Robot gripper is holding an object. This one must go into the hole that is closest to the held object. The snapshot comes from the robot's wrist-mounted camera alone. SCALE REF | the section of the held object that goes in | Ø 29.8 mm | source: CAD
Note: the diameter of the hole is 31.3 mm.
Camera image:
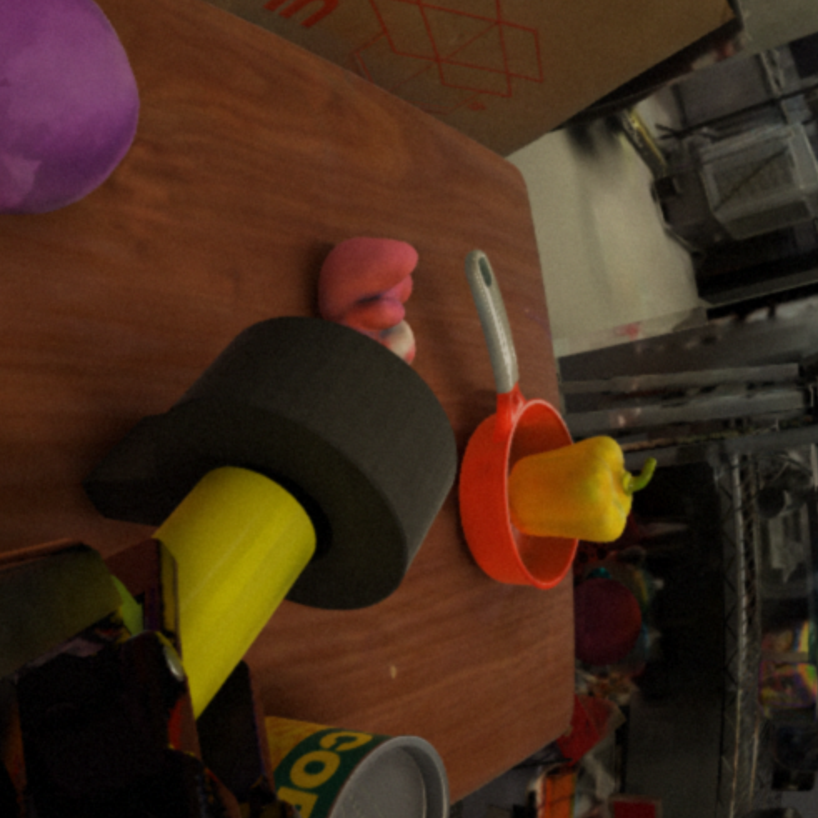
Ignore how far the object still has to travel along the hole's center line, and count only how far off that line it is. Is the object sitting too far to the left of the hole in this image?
Yes
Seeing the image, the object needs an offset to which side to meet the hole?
The right
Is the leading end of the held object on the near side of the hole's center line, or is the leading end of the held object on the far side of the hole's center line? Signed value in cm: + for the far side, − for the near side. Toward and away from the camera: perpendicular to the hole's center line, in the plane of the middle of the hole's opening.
-0.31
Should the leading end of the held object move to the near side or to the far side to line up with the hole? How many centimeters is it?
Far side, 0.31 cm
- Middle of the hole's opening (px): [271, 514]
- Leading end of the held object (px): [256, 518]
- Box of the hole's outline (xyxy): [212, 462, 332, 562]
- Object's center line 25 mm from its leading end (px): [194, 598]
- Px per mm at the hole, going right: 4.4
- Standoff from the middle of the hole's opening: 0.52 cm
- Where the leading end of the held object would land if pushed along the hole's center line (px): [267, 502]
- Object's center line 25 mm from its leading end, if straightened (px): [193, 601]
